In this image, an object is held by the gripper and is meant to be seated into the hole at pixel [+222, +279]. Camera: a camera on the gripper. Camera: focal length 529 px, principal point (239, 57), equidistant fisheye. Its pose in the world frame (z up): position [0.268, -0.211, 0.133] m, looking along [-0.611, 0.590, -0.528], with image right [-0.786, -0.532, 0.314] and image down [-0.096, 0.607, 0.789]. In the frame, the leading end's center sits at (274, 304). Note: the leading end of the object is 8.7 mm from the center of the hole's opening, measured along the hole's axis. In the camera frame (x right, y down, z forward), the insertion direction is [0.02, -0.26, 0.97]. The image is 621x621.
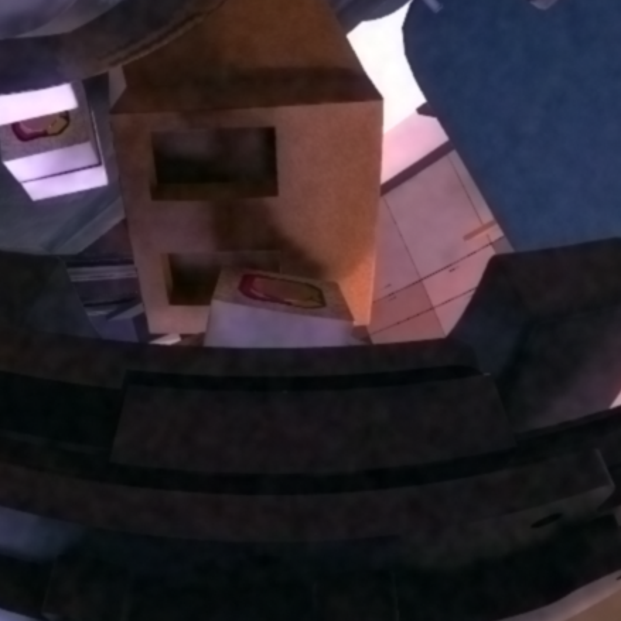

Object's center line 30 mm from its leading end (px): (275, 339)
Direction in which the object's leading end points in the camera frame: [0.05, 0.14, 0.99]
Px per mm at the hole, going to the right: 3.0
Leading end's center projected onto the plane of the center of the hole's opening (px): (273, 287)
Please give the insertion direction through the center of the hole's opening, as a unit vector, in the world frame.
[-0.58, 0.40, -0.71]
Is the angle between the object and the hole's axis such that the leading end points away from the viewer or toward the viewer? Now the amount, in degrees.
Away, 22.9°
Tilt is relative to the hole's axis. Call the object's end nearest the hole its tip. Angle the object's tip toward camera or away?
toward
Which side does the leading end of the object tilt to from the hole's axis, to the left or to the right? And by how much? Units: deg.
Right, 1.9°
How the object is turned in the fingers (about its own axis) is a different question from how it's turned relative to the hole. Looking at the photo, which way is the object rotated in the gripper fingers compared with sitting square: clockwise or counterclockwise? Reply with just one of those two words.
clockwise
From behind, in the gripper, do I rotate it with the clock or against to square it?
against
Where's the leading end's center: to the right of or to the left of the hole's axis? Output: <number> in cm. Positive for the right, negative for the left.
1.7
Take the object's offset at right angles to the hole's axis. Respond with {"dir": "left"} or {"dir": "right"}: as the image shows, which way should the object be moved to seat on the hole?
{"dir": "left"}
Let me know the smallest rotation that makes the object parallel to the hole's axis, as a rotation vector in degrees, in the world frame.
[-17, -14, 6]
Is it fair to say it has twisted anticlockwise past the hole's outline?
No
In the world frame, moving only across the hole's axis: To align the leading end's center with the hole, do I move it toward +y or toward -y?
+y
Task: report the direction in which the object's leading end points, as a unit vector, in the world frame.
[-0.66, 0.64, -0.40]
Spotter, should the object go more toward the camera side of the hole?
Yes
